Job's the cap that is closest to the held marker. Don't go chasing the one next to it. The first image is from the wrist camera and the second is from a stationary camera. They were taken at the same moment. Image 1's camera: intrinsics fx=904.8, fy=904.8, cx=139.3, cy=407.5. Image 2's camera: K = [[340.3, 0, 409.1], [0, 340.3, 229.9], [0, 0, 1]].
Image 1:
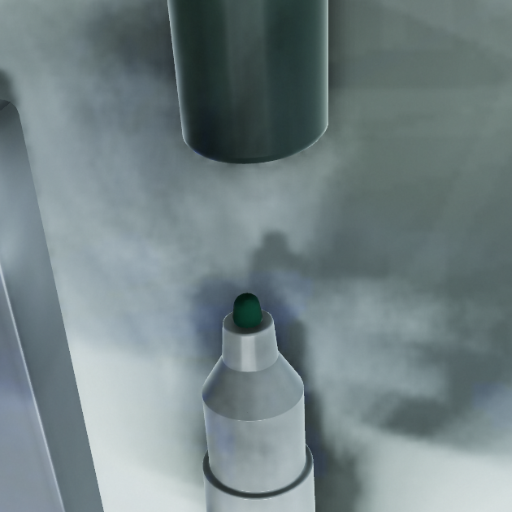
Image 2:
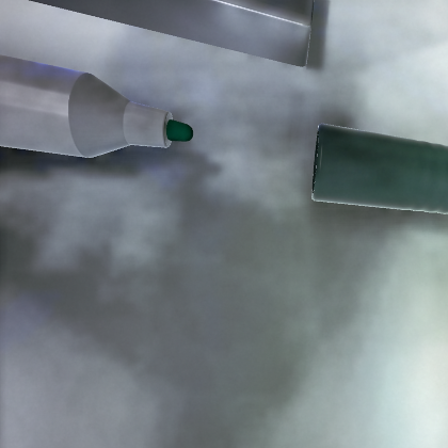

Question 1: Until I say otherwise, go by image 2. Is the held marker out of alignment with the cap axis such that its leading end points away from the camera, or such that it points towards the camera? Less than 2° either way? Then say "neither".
away
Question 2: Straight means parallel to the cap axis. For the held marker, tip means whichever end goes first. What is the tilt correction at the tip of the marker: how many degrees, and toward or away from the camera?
4° toward the camera
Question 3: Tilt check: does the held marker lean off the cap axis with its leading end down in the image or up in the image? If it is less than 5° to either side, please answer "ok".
ok
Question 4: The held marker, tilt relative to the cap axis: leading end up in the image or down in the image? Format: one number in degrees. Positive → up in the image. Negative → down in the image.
-1
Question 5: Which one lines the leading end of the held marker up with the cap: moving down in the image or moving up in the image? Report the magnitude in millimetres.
2.3 mm down
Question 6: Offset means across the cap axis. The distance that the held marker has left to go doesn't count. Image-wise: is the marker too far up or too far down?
Too far up
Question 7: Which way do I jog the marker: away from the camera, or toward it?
toward
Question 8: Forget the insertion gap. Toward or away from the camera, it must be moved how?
Toward the camera
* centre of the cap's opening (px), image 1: (254, 129)
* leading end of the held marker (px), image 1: (246, 295)
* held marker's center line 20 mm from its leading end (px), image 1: (253, 409)
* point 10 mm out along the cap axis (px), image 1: (258, 204)
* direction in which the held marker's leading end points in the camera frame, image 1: [-0.13, -0.78, -0.61]
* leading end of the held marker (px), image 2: (192, 133)
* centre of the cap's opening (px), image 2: (315, 162)
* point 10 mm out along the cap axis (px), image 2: (266, 155)
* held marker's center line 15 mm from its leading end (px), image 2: (97, 117)
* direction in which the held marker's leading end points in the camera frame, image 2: [0.92, 0.09, 0.39]
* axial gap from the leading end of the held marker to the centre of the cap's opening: 24.0 mm
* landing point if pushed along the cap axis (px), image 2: (316, 152)
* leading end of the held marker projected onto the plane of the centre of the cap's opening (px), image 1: (234, 131)
